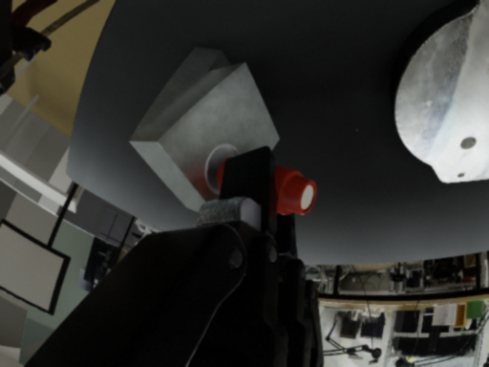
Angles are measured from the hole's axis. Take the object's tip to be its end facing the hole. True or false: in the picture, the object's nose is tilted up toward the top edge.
True
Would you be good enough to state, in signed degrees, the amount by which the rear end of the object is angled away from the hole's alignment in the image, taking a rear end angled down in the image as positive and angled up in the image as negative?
+4°
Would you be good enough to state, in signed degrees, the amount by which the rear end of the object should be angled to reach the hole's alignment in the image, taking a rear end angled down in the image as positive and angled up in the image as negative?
-4°
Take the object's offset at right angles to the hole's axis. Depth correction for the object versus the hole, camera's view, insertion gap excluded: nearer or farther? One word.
nearer
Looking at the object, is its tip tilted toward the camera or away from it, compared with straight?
away
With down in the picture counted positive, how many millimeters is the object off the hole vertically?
2 mm
